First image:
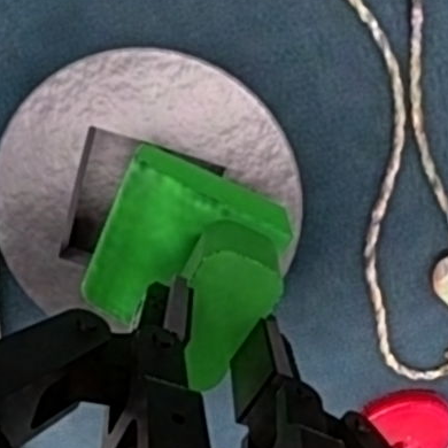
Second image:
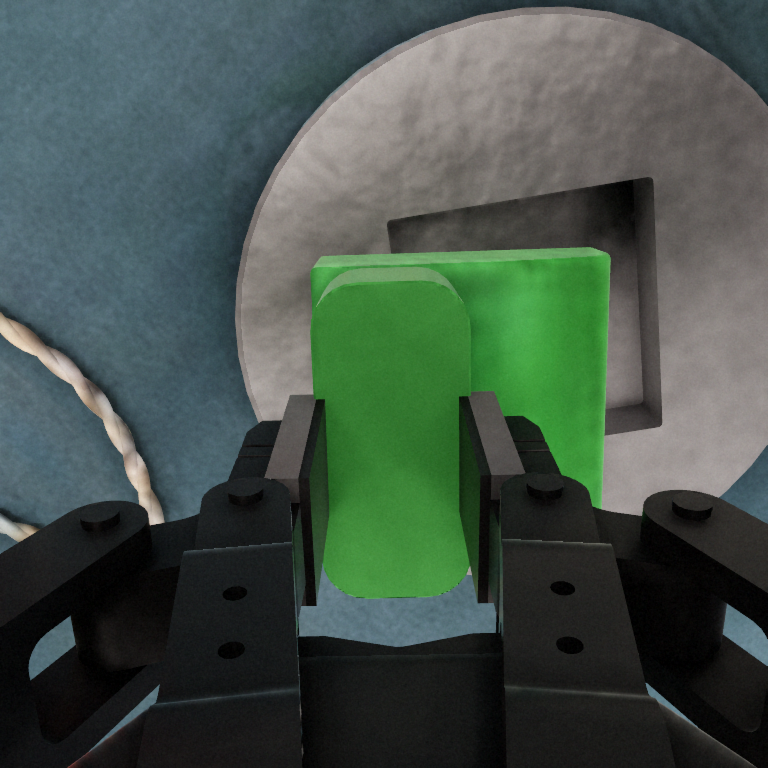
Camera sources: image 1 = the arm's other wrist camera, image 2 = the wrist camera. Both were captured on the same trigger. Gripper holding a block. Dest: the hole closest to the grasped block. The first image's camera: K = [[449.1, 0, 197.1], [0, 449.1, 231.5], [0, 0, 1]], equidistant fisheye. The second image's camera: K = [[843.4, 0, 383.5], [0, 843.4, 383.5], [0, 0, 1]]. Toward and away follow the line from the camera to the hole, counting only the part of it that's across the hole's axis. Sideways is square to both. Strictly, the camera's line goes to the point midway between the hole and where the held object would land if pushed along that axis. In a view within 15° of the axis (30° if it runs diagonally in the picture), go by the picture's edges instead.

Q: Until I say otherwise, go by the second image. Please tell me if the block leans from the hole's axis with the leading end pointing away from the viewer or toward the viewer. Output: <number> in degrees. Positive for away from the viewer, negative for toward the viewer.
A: 8
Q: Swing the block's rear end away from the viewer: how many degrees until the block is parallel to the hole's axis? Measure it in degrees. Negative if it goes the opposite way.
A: 8
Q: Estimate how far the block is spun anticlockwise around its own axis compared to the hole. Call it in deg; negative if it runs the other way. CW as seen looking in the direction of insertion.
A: -7
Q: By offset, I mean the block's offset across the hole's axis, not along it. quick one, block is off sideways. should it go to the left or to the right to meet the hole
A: to the right
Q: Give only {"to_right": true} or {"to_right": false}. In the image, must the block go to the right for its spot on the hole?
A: {"to_right": true}
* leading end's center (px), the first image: (182, 240)
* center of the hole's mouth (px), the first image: (138, 214)
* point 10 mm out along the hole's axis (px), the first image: (134, 221)
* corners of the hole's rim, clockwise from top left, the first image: (89, 124), (228, 168), (183, 297), (58, 257)
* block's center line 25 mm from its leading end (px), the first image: (176, 271)
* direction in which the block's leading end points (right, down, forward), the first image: [0.07, -0.44, 0.89]
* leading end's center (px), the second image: (457, 388)
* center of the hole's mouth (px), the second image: (531, 329)
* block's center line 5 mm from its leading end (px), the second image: (459, 393)
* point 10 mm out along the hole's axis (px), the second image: (539, 341)
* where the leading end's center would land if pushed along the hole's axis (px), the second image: (447, 354)
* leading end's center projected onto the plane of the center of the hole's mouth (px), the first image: (186, 223)
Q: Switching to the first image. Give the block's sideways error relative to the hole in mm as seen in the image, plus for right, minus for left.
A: +22.7 mm
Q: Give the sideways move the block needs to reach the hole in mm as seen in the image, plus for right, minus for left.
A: -22.7 mm
